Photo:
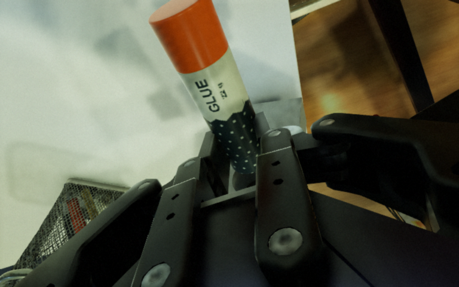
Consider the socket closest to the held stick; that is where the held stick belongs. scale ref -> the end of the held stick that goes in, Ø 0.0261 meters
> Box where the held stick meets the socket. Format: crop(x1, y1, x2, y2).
crop(130, 0, 380, 250)
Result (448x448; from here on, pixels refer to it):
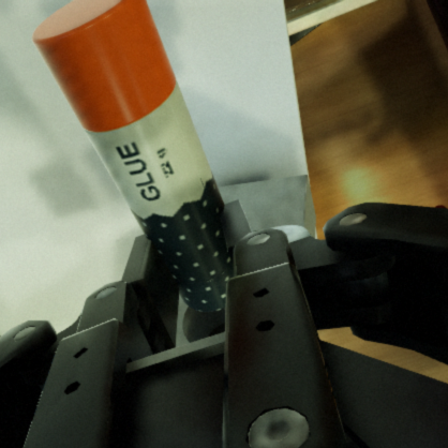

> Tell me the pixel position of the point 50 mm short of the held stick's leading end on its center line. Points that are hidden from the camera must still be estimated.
(160, 172)

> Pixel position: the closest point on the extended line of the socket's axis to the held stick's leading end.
(200, 279)

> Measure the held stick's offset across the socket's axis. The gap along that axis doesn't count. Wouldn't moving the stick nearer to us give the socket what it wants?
No

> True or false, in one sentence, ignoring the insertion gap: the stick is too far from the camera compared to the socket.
False, it is not too far from the camera.

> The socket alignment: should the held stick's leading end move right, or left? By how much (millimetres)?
Left, 4.2 mm

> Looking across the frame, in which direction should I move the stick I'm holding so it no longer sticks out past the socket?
To the left.

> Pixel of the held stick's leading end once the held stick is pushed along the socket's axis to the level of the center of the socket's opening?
(233, 320)

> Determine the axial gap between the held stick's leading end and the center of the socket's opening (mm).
24.5 mm

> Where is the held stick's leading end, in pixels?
(214, 282)

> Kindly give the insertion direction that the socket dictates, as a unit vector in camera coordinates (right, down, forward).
[0.35, 0.65, 0.67]

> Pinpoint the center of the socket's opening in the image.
(219, 317)

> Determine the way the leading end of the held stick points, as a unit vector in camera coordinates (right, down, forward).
[0.36, 0.65, 0.66]

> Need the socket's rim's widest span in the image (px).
79 px

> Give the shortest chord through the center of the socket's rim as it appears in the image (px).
62 px
